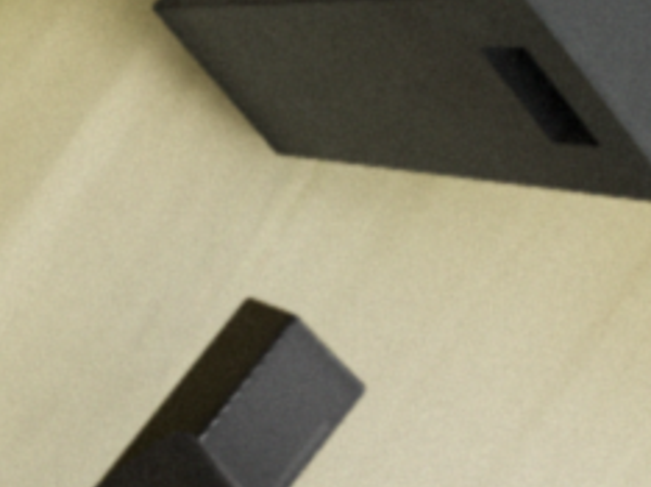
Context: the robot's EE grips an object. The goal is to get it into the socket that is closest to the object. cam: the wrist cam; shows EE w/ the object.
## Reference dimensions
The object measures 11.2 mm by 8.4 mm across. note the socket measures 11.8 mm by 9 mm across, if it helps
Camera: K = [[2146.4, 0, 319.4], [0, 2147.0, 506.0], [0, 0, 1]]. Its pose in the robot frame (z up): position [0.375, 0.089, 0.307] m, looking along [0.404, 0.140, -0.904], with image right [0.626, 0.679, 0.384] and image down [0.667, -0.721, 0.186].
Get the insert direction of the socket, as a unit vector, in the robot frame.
[0.00, 1.00, 0.00]

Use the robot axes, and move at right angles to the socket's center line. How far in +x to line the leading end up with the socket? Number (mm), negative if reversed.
-1.2

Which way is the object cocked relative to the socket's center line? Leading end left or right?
Left

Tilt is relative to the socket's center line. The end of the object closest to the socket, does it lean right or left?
It leans left.

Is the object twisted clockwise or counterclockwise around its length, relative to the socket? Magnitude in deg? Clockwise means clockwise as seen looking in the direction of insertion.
Clockwise, 11°

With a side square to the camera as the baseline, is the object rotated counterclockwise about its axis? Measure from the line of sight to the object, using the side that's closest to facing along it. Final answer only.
No

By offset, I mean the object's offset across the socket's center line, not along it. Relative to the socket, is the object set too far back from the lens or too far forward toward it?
Too far back from the lens, 2.7 mm.

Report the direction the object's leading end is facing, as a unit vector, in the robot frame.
[-0.08, 1.00, -0.04]

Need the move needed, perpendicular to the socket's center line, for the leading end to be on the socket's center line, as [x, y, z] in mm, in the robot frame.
[-1.2, 0.0, 2.4]
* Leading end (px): [308, 341]
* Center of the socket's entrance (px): [538, 96]
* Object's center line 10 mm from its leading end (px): [239, 428]
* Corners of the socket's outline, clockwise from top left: [477, 46], [524, 47], [601, 146], [552, 142]
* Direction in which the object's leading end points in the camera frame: [0.61, -0.78, 0.14]
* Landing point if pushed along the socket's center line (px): [533, 105]
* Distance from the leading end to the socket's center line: 2.7 mm
